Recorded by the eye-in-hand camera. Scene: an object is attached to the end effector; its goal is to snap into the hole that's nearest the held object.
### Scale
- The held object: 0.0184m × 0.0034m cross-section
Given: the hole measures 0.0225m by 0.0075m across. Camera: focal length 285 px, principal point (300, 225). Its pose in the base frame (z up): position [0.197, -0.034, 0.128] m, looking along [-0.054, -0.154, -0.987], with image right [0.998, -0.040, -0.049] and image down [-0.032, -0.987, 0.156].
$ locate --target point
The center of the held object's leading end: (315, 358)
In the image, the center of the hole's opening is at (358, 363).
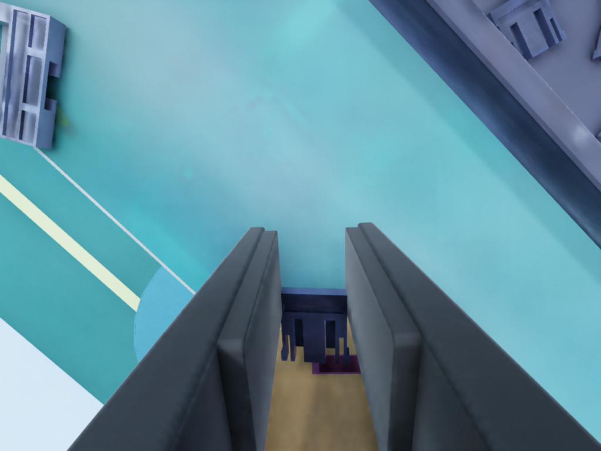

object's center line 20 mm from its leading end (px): (313, 293)
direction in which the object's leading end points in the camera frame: [0.04, 0.96, 0.27]
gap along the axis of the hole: 0.41 cm
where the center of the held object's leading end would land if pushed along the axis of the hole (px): (315, 371)
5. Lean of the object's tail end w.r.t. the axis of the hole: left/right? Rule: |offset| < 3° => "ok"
ok
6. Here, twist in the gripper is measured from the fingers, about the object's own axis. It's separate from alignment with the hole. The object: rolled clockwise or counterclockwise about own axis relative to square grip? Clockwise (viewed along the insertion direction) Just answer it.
clockwise
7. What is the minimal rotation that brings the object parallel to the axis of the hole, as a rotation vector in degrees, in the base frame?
[-7, 0, 0]
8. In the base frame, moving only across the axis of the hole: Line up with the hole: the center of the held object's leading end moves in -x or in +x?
+x
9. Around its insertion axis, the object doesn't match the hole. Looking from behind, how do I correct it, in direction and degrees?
Counter-clockwise by 6°
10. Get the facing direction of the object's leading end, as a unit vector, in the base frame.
[-0.01, -0.99, -0.12]
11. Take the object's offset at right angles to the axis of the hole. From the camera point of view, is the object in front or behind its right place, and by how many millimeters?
In front, 4.4 mm
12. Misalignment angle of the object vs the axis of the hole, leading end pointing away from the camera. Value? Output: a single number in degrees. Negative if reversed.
7
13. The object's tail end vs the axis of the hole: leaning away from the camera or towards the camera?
towards
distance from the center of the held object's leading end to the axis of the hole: 1.28 cm
